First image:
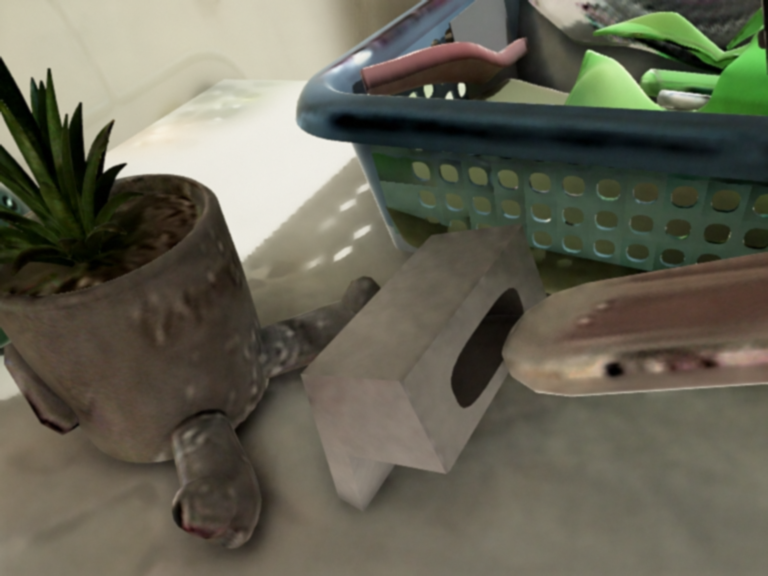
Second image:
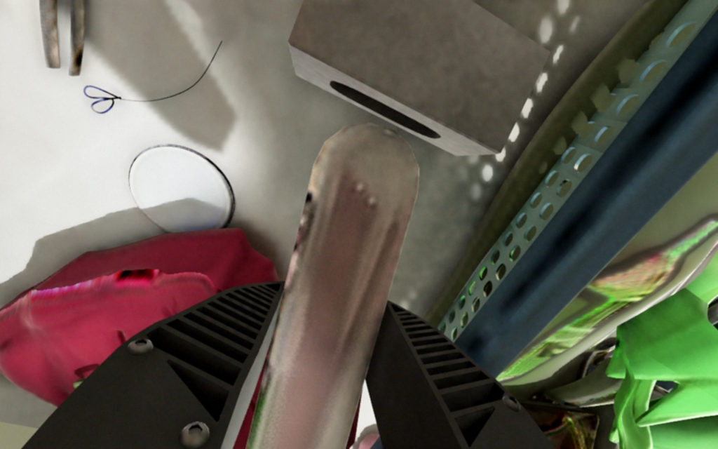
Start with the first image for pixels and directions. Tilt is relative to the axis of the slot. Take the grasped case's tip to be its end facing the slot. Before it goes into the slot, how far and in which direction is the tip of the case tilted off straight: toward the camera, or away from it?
5° toward the camera

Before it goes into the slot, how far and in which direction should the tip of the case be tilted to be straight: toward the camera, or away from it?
5° away from the camera

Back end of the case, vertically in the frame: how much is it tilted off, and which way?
7°, up

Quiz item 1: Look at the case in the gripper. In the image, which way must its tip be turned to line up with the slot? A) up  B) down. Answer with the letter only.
A

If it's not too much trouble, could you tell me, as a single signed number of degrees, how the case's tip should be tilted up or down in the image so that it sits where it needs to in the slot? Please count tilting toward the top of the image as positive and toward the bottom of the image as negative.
+7°
